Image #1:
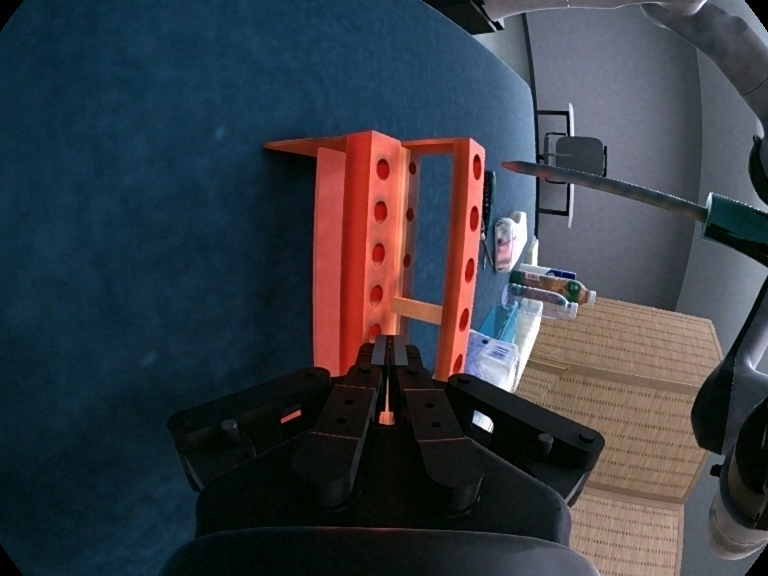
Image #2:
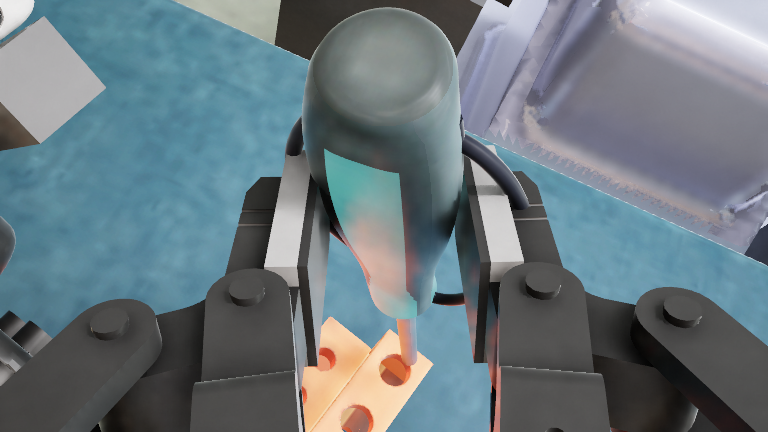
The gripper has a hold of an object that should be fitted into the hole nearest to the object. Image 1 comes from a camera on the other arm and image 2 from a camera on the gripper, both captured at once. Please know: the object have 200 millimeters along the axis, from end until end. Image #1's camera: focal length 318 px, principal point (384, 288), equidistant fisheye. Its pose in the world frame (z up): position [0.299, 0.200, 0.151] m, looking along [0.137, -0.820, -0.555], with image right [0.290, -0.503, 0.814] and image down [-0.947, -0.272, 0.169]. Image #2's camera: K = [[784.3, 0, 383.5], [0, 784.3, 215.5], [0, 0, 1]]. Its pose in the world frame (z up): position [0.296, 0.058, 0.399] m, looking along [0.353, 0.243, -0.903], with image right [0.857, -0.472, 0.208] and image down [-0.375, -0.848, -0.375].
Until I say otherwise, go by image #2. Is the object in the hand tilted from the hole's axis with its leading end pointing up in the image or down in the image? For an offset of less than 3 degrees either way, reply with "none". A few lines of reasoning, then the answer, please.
Leading end at (410, 363)
50 mm back along its center line: (407, 329)
If it were straight, that would be at (447, 331)
The difference has a component of 1.6 px up in the image
At about 3.05 px/mm, that's 1.6 / 3.05 = 0.5 mm
Its tail end leans asin(0.5 / 50) = 1° that way, so its leading end points down in the image
Final answer: none
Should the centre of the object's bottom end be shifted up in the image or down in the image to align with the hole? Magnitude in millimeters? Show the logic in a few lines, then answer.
Leading end at (410, 363), hole at (394, 369)
Gap along the axis ≈ 11.4 mm
Pushed straight in, it lands at (403, 369)
Its miss has a component of 0.9 px up in the image
Scale that way ≈ 2.55 px/mm
Offset = 0.9 / 2.55 = 0.4 mm
Final answer: 0.4 mm down
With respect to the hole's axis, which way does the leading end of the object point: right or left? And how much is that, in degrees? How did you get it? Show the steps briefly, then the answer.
Leading end at (410, 363)
50 mm back along its center line: (407, 329)
If it were straight, that would be at (447, 331)
The difference has a component of 38.8 px left
At about 3.02 px/mm, that's 38.8 / 3.02 = 12.8 mm
Its tail end leans asin(12.8 / 50) = 15° that way, so its leading end points right
Final answer: 15 degrees right
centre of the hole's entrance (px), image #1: (477, 167)
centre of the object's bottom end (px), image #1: (501, 164)
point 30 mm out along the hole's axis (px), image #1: (539, 169)
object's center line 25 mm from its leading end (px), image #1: (551, 172)
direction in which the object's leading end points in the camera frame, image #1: [-0.66, -0.34, 0.68]
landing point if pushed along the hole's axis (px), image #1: (479, 163)
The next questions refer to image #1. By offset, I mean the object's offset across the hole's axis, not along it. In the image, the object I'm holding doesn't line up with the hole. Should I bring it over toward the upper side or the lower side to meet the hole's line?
lower
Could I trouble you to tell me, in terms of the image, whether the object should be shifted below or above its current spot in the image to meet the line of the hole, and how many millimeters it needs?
Below, 1.7 mm
